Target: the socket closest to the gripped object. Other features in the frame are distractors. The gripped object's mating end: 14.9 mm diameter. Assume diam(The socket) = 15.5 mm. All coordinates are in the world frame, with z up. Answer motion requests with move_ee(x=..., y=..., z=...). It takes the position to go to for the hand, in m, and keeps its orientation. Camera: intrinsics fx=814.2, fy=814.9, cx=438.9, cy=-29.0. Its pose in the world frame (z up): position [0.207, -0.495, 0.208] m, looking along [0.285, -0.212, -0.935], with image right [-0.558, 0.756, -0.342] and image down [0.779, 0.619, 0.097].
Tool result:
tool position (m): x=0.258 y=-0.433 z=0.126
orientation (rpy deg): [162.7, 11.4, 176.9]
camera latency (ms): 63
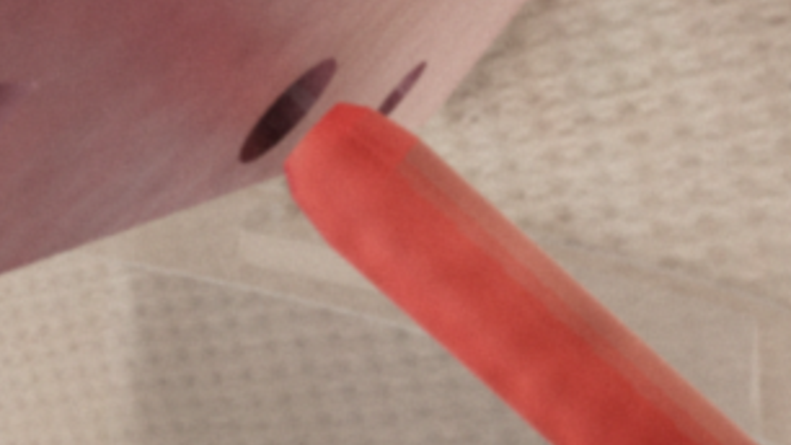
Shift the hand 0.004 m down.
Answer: move_ee(x=0.258, y=-0.433, z=0.122)
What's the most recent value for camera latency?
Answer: 63 ms
